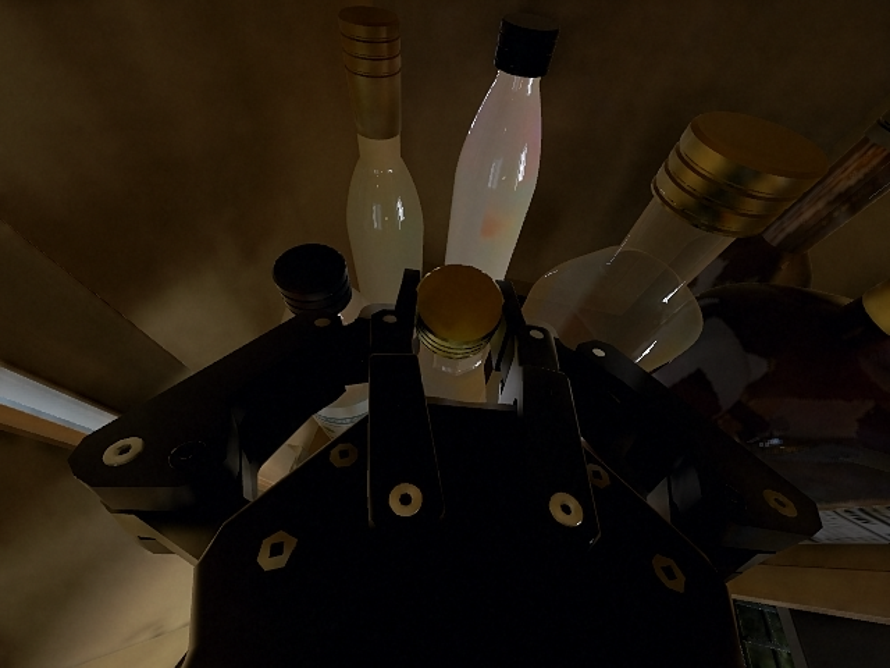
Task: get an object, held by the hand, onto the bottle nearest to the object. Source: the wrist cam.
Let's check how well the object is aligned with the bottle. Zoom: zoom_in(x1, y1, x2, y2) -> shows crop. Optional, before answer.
zoom_in(350, 230, 520, 400)
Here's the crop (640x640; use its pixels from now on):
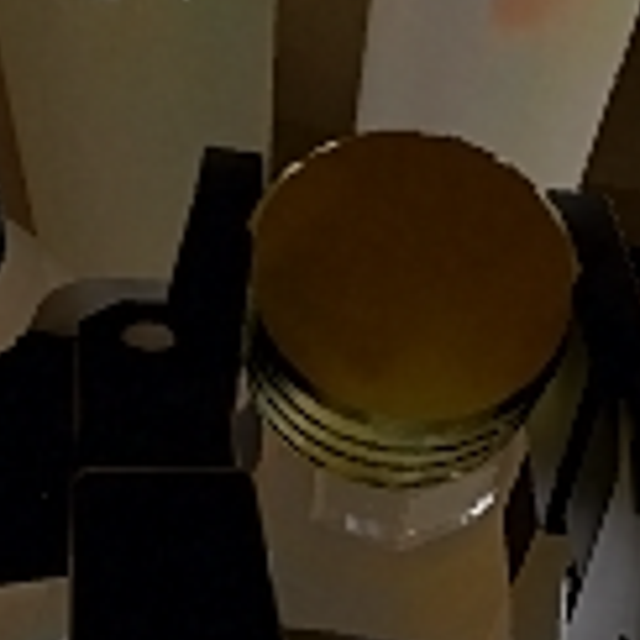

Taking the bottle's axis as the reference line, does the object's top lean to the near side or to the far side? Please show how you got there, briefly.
If it were straight, the object would be seen about 37° from end-on
It's seen about 26° from end-on
Its top leans 37 - 26 = 11° to the near side, so its lower end points to the far side
So: near side

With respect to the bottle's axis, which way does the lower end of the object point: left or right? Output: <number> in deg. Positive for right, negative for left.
-2

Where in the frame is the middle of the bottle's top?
(403, 383)

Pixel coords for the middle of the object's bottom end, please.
(392, 344)

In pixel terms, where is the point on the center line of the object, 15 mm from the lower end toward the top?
(410, 281)

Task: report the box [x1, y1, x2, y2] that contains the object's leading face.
[240, 212, 542, 488]

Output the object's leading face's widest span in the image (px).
305 px

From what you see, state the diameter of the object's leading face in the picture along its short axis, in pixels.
273 px

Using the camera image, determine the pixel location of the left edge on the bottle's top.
(267, 356)

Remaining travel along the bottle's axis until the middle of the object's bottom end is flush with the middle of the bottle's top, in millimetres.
6.5 mm

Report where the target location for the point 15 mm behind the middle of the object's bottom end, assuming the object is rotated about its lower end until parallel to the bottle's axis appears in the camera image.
(408, 257)

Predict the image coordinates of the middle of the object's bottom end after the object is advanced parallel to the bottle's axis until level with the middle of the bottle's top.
(386, 377)
